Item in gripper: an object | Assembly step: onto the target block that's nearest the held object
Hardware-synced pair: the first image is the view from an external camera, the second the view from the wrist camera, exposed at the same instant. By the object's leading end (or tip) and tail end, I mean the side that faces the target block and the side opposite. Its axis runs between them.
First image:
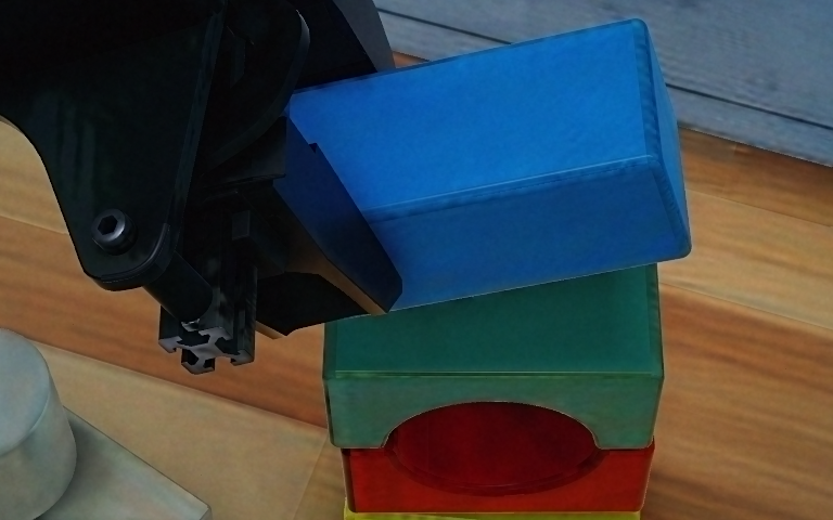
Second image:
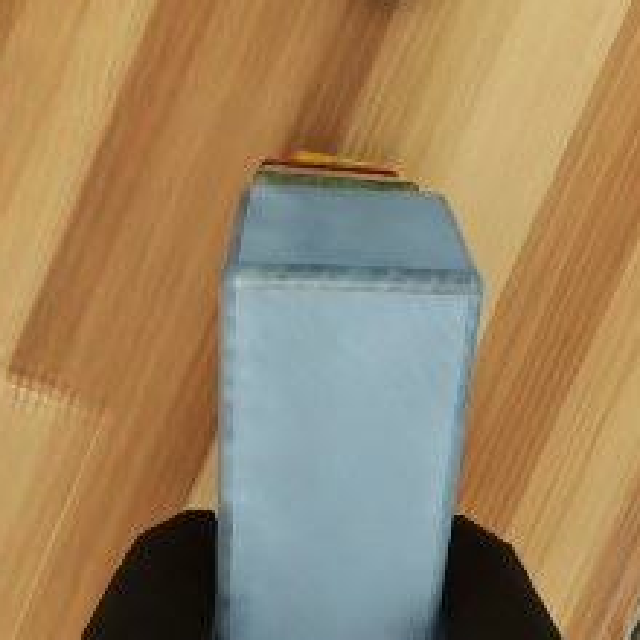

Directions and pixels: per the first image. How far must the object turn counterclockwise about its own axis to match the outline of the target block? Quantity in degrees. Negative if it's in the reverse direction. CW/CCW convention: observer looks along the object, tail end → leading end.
-2
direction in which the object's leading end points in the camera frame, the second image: [-0.08, -0.39, 0.92]
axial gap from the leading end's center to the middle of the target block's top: 0.0269 m
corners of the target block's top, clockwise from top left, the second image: x=252, y=171, x=422, y=185, x=393, y=507, x=228, y=500
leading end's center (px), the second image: x=332, y=373
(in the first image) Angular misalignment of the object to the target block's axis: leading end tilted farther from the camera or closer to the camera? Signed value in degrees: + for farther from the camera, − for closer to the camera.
1
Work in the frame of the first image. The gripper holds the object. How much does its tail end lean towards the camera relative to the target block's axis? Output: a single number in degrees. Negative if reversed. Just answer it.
1
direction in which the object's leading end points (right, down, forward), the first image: [0.29, 0.51, 0.81]
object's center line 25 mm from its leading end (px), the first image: x=467, y=136
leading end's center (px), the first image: x=507, y=220
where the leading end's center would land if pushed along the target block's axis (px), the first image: x=503, y=304
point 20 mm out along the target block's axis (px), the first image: x=495, y=243
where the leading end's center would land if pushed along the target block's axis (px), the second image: x=326, y=333
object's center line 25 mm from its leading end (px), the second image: x=336, y=482
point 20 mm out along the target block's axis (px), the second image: x=329, y=374
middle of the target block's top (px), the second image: x=325, y=344
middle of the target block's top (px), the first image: x=492, y=303
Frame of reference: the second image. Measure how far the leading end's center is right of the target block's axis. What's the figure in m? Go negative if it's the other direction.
0.0002
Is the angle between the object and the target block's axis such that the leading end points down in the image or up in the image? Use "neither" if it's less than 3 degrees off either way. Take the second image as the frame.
up
